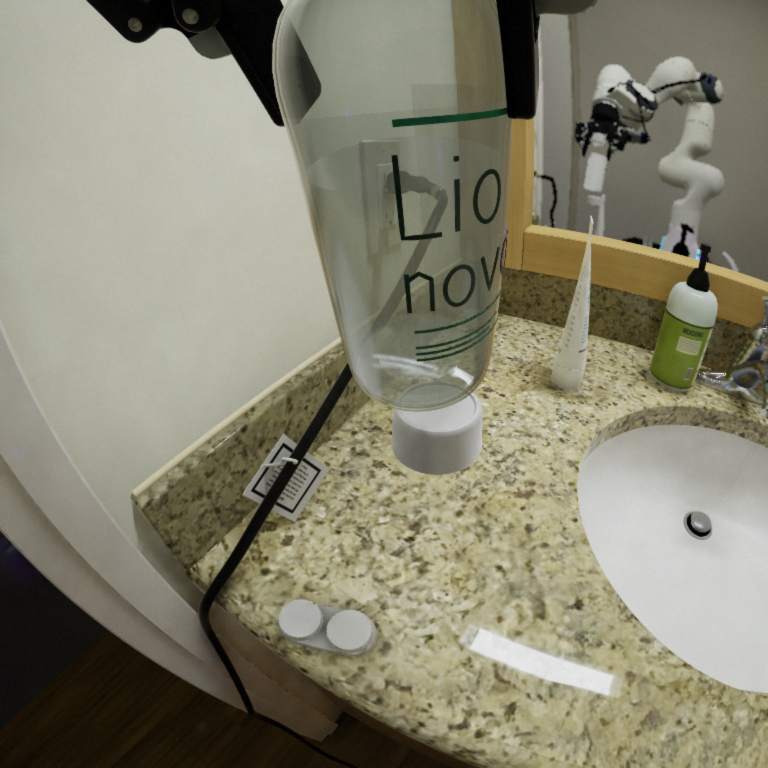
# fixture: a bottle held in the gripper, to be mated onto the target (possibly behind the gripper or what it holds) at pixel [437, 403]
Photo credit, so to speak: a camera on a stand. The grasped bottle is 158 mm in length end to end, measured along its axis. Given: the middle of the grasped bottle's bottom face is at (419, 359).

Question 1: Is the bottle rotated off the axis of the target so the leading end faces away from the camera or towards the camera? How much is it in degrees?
15° away
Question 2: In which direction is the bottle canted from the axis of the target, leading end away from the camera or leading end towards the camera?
away
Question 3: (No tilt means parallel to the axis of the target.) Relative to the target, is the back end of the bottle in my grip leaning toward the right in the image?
No
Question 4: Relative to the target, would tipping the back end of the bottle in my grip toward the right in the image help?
Yes
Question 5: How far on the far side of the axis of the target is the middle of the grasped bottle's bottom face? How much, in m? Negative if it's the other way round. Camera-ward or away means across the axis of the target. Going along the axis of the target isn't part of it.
0.017
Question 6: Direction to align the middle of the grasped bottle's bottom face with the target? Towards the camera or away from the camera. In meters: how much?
0.017 m towards
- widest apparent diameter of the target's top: 88 px
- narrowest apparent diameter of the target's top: 53 px
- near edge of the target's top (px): (438, 433)
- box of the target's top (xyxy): [393, 379, 481, 433]
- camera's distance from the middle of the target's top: 14.7 cm
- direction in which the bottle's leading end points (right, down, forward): [0.11, 0.66, 0.75]
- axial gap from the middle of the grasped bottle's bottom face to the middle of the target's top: 0.009 m
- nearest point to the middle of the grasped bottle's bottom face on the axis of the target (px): (438, 383)
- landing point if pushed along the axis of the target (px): (419, 378)
